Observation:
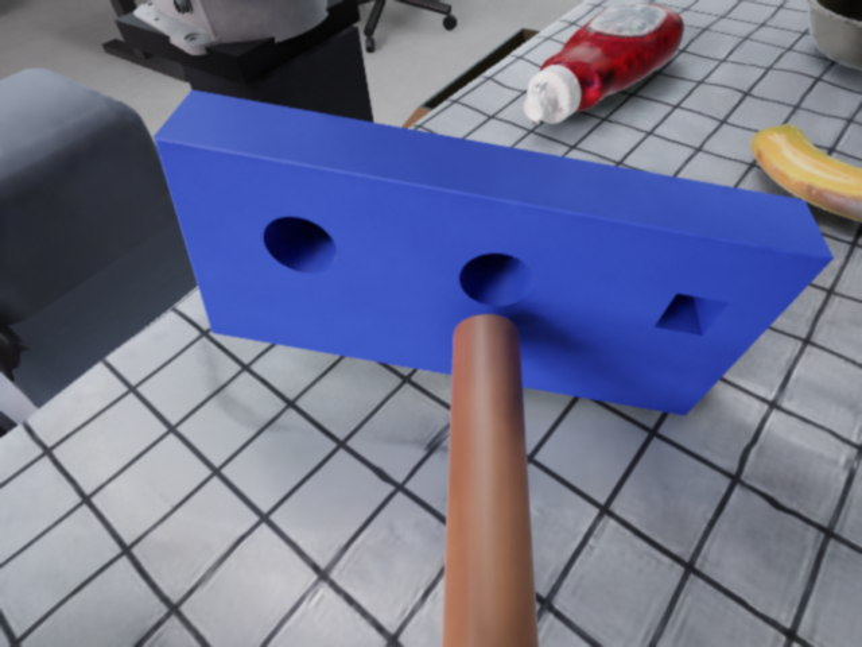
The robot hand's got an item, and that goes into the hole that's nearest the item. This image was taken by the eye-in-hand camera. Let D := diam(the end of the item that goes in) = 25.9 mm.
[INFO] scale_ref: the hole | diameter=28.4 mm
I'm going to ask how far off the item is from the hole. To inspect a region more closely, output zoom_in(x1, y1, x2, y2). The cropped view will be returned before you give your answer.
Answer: zoom_in(350, 220, 710, 580)
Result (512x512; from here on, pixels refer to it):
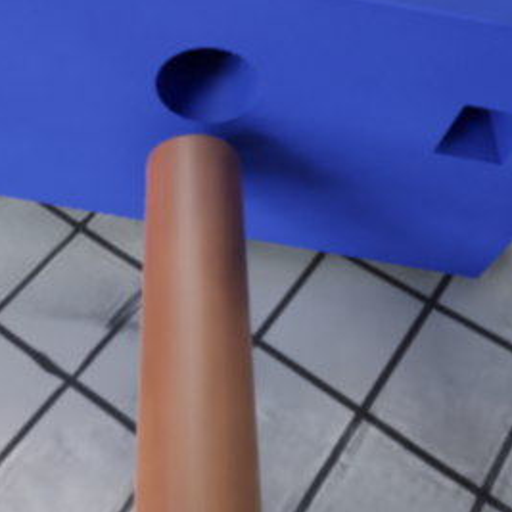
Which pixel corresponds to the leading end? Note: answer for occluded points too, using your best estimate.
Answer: [193, 162]
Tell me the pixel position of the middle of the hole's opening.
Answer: [207, 87]
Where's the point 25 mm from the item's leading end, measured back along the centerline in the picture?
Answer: [194, 237]
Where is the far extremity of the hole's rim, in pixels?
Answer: [205, 122]
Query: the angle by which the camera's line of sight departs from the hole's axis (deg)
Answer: 45
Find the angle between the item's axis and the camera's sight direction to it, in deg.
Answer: 50
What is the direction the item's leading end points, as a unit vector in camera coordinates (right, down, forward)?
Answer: [0.05, -0.76, 0.65]
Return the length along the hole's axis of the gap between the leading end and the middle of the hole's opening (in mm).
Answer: 11.9
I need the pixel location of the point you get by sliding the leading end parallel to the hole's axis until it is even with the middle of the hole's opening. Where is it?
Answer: [196, 130]
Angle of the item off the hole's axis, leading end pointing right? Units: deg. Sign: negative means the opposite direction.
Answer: -4
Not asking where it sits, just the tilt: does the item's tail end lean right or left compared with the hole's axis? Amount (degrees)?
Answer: 4 degrees right
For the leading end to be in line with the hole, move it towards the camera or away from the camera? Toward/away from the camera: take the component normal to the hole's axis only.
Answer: towards
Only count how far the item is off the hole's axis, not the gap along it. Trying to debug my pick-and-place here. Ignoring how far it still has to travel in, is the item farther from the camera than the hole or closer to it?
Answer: Farther
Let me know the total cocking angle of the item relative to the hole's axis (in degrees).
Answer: 4
